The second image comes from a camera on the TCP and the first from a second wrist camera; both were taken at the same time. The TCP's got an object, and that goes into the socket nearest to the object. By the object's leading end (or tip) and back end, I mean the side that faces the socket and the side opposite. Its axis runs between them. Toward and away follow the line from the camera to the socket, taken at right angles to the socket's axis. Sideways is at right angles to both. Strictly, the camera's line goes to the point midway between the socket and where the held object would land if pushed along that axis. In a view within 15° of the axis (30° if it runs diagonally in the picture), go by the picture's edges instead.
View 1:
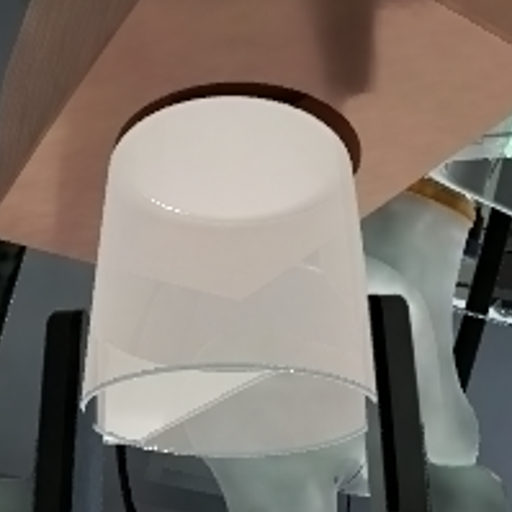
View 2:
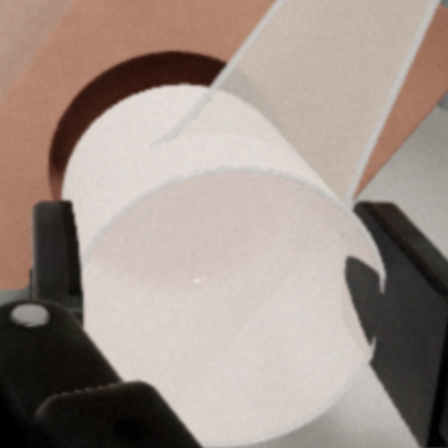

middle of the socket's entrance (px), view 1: (237, 161)
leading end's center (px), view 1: (230, 164)
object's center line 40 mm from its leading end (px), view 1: (230, 371)
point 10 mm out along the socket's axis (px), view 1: (237, 206)
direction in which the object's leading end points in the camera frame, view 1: [0.02, -0.90, 0.43]
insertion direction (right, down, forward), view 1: [0.02, -0.90, 0.43]
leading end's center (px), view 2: (174, 188)
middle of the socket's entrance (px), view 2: (167, 166)
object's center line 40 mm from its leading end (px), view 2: (216, 289)
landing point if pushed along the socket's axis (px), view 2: (172, 182)
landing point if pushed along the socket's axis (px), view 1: (230, 150)
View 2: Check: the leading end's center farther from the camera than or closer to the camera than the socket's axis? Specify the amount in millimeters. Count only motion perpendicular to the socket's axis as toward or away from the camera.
farther, 3.6 mm
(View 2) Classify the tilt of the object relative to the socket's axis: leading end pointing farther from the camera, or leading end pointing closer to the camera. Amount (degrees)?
closer, 0.2°
